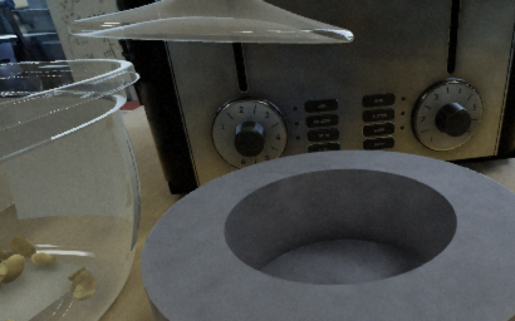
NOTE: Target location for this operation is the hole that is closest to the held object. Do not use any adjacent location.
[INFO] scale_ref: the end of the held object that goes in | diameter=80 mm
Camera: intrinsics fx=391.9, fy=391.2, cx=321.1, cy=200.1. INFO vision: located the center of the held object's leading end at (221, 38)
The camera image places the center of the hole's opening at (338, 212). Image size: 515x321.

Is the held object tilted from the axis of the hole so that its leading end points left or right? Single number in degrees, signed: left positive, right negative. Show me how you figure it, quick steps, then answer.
Leading end at (221, 38)
10 mm back along its center line: (219, 2)
If it were straight, that would be at (215, 2)
The difference has a component of 3.5 px right
At about 3.44 px/mm, that's 3.5 / 3.44 = 1.0 mm
Its back end leans asin(1.0 / 10) = 6° that way, so its leading end points left
So: 6
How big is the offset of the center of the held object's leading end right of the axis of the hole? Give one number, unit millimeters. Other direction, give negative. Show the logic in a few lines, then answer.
Leading end at (221, 38), hole at (338, 212)
Gap along the axis ≈ 60.4 mm
Pushed straight in, it lands at (250, 212)
Its miss has a component of 87.0 px left
Scale that way ≈ 2.72 px/mm
Offset = 87.0 / 2.72 = 32.0 mm
So: -32.0
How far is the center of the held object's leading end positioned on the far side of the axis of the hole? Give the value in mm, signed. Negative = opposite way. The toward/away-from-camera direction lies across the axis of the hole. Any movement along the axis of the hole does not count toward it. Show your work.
Leading end at (221, 38), hole at (338, 212)
Gap along the axis ≈ 60.4 mm
Pushed straight in, it lands at (250, 212)
Its miss has a component of 9.6 px away from the camera
Scale that way ≈ 1.28 px/mm
Offset = 9.6 / 1.28 = 7.5 mm
So: 7.5
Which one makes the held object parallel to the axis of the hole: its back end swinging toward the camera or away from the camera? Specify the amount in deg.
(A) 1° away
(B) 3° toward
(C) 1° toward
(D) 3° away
B
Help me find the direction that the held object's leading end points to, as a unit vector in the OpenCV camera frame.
[-0.03, 0.92, 0.39]
